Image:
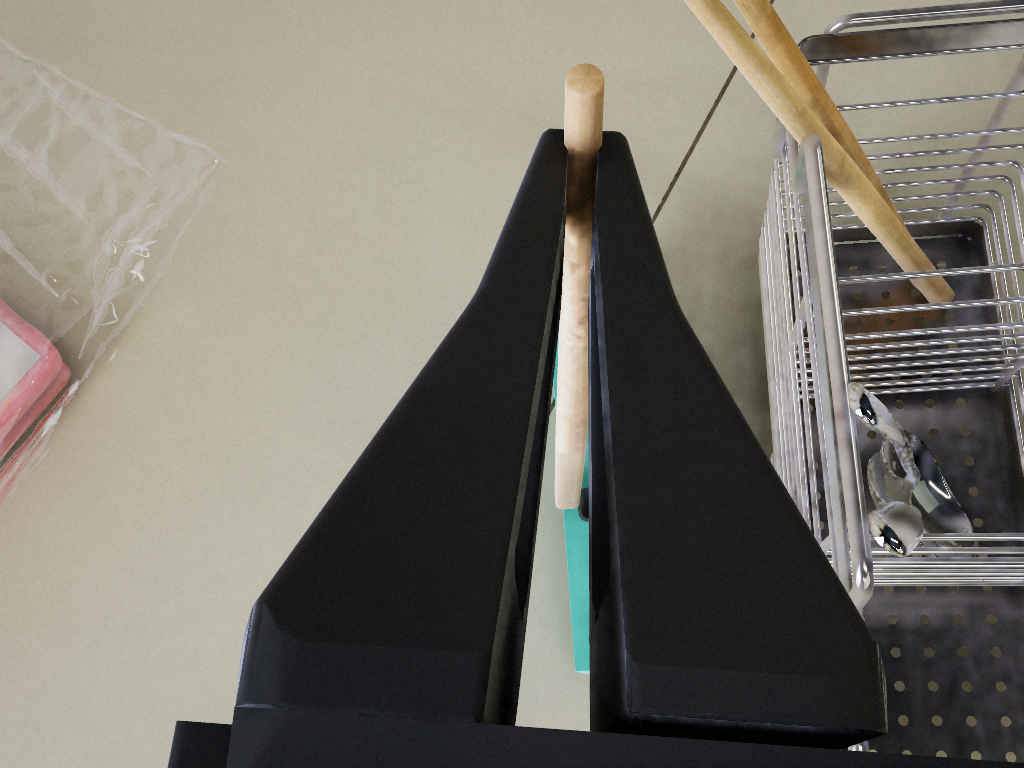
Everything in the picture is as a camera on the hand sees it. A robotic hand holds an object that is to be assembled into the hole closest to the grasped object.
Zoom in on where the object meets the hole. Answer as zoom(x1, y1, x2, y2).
zoom(490, 440, 630, 580)
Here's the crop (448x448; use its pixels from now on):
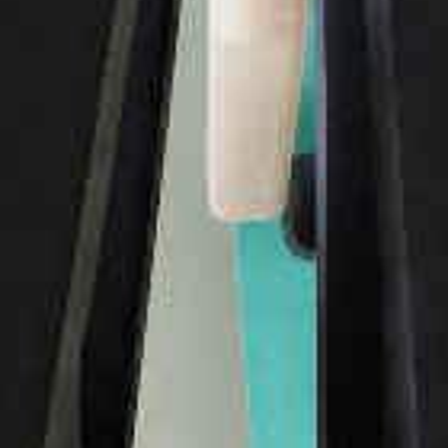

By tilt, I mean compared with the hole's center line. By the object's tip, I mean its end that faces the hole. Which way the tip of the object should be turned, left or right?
It should be turned to the right.

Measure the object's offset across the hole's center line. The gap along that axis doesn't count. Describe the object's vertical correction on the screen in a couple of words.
Move it down

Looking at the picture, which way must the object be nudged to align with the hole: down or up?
Down

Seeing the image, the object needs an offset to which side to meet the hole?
The right
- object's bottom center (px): (246, 184)
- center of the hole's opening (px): (336, 204)
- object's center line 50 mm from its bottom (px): (251, 79)
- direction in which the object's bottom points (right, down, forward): [0.05, 0.31, 0.95]
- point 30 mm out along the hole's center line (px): (311, 149)

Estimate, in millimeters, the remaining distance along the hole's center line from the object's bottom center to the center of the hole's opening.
Can't tell exactly when looking along the axis: about 0 to 22 mm. A look from the side would help.
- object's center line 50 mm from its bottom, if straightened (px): (187, 82)
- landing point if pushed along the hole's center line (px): (249, 188)
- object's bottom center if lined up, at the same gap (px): (334, 200)
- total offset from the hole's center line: 9.8 mm
